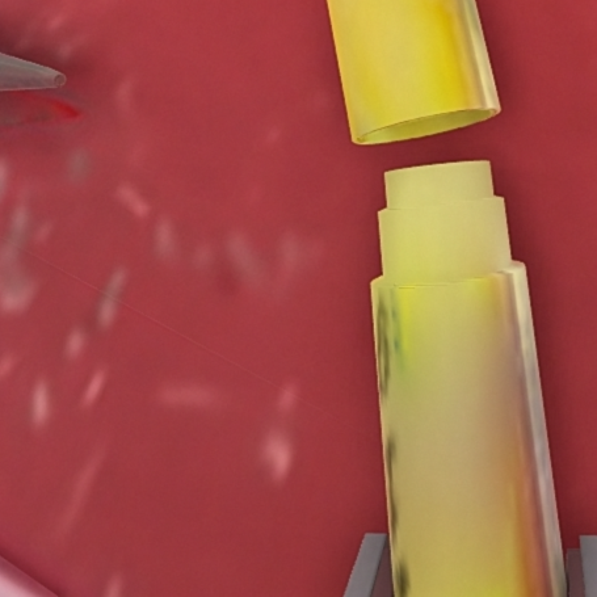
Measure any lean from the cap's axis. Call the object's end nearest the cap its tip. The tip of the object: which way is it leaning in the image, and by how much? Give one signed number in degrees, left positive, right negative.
-6°

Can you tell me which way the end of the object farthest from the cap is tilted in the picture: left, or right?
Left

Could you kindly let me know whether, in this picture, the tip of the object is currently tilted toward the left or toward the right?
The tip is tilted toward the right.
